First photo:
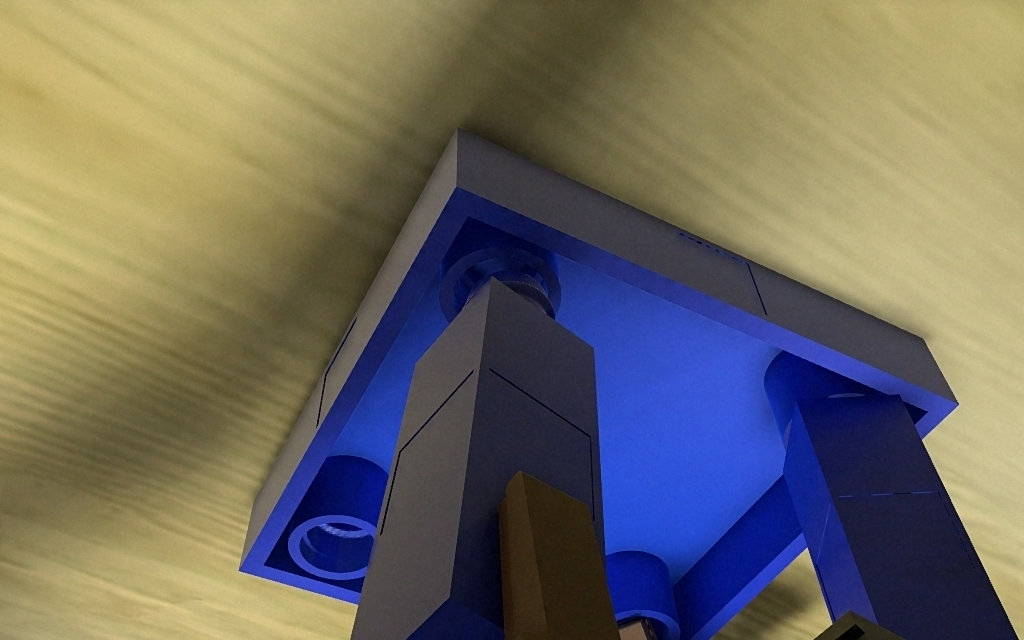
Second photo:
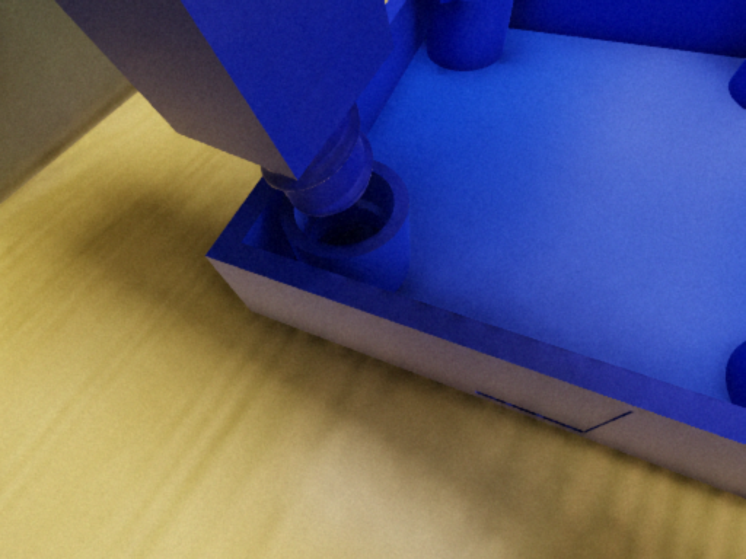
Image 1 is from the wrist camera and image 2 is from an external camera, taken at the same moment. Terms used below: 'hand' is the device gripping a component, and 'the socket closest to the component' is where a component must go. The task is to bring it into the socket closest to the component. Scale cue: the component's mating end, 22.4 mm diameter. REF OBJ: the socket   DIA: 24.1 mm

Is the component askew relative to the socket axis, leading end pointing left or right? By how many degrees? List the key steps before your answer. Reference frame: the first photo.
Leading end at (508, 304)
50 mm back along its center line: (497, 417)
If it were straight, that would be at (514, 446)
The difference has a component of 16.1 px left
At about 4.74 px/mm, that's 16.1 / 4.74 = 3.4 mm
Its rear end leans asin(3.4 / 50) = 4° that way, so its leading end points right
=> right, 4 degrees
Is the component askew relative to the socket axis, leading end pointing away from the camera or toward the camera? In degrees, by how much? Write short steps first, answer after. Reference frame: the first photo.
If it were straight, the component would be seen about 37° from end-on
It's seen about 28° from end-on
Its rear end leans 37 - 28 = 9° toward the camera, so its leading end points away from the camera
=> away, 9 degrees
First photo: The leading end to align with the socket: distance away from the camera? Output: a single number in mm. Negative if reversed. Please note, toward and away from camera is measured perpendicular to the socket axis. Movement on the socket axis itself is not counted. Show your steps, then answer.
The first photo: leading end at (508, 304), socket at (500, 297)
The second photo: leading end at (329, 181), socket at (343, 203)
Let g be the gap along the axis, d the offset away from the first photo's camera, and s the offset to the right in the first photo
s ≈ 1.9 mm
In the first photo it looks 1.9 mm out along the axis: 0.6 g + 0.8 d = 1.9
In the second photo it looks -2.0 mm across the axis (right is positive): 1.0 d + 0.1 s = -2.0
Solving: g = 6.1 mm, d = -2.2 mm
=> +2.2
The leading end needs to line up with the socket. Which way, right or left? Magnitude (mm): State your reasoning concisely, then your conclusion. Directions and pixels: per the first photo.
Leading end at (508, 304), socket at (500, 297)
Gap along the axis ≈ 6.1 mm
Pushed straight in, it lands at (507, 290)
Its miss has a component of 7.4 px right
Scale that way ≈ 3.89 px/mm
Offset = 7.4 / 3.89 = 1.9 mm
=> left, 1.9 mm
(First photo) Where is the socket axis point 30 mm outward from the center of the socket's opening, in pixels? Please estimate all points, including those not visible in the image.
(503, 374)
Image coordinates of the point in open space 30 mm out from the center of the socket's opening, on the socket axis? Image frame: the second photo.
(317, 91)
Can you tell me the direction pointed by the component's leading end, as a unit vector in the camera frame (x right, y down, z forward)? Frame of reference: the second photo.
[0.24, 0.40, 0.88]
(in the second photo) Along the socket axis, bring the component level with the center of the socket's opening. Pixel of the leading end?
(334, 199)
